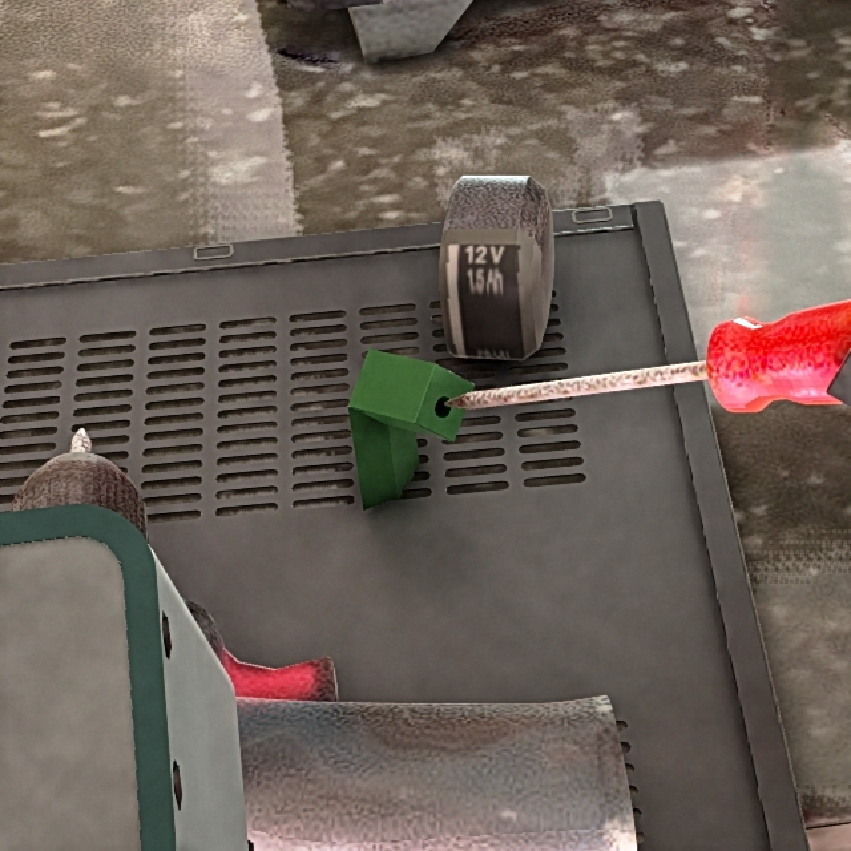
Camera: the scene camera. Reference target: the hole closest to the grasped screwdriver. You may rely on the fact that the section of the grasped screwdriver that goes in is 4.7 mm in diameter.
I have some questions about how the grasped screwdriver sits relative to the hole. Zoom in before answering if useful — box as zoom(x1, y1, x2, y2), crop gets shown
zoom(390, 360, 530, 500)
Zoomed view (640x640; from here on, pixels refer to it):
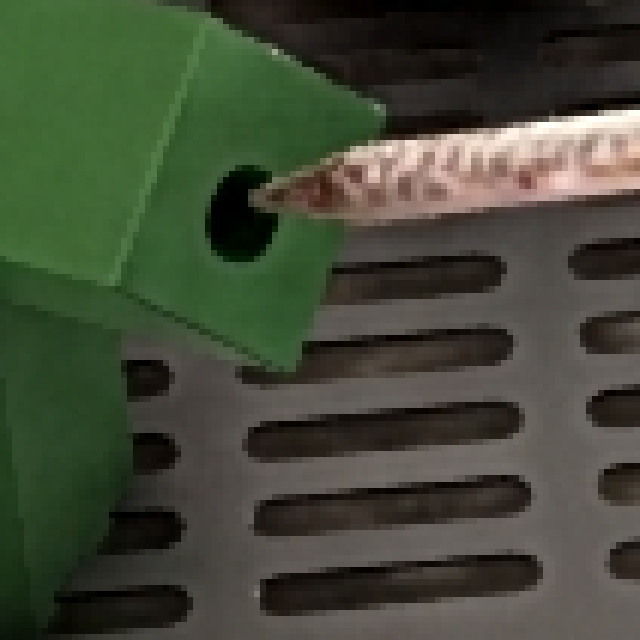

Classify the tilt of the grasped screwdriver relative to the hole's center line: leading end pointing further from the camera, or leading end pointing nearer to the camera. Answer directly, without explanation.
nearer

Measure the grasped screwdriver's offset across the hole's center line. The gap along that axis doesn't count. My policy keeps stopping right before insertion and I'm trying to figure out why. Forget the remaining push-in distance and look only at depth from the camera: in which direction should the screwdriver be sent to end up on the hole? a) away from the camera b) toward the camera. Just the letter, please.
a

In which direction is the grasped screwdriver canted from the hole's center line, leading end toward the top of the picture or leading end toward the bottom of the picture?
down

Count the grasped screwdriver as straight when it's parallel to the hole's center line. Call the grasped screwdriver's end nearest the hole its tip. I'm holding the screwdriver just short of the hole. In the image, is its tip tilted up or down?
Down

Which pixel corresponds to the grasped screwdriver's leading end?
(254, 199)

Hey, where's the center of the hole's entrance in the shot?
(243, 215)

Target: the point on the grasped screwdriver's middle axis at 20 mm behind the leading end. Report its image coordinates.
(510, 165)

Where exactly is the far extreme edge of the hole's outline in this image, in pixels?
(278, 224)

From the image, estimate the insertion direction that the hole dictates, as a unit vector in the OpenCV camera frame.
[-0.70, -0.18, 0.69]

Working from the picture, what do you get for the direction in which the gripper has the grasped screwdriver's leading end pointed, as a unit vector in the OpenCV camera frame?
[-0.77, 0.09, 0.63]

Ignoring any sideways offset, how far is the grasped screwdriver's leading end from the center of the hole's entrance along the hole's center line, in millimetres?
2.0 mm

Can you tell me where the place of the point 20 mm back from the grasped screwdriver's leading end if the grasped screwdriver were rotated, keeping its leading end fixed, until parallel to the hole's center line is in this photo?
(487, 256)

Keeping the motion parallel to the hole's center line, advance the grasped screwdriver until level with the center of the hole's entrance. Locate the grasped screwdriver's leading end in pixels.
(232, 194)

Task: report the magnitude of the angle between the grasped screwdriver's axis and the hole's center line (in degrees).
16.8 degrees
